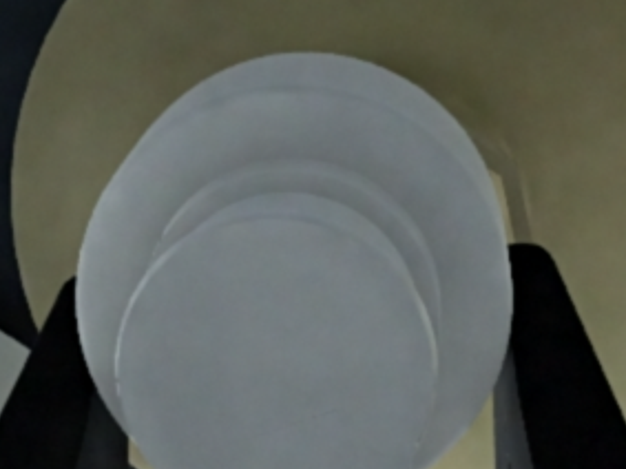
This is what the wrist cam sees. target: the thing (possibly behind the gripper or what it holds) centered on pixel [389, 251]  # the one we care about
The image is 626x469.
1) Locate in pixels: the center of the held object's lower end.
[306, 248]
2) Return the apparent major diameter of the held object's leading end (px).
393 px
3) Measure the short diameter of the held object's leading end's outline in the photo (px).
383 px
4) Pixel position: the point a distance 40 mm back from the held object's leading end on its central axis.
[274, 376]
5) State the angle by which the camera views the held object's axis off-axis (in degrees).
11 degrees
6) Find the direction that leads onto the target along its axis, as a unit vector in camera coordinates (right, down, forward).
[0.01, -0.10, 0.99]
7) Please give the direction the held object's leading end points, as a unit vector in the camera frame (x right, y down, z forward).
[0.04, -0.14, 0.99]
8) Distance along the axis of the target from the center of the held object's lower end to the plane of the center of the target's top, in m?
Hard to tell when looking along the axis: roughly 0.0000 to 0.0150 m. A look from the side would help.
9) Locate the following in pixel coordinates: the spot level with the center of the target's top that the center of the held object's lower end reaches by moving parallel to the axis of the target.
[308, 230]
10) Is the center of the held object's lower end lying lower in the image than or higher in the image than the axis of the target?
higher
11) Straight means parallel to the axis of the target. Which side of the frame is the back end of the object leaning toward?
Left
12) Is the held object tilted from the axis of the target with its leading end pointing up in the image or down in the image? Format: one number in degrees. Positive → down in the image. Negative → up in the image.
-2
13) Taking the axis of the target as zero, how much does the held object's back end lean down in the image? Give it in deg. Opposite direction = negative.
2
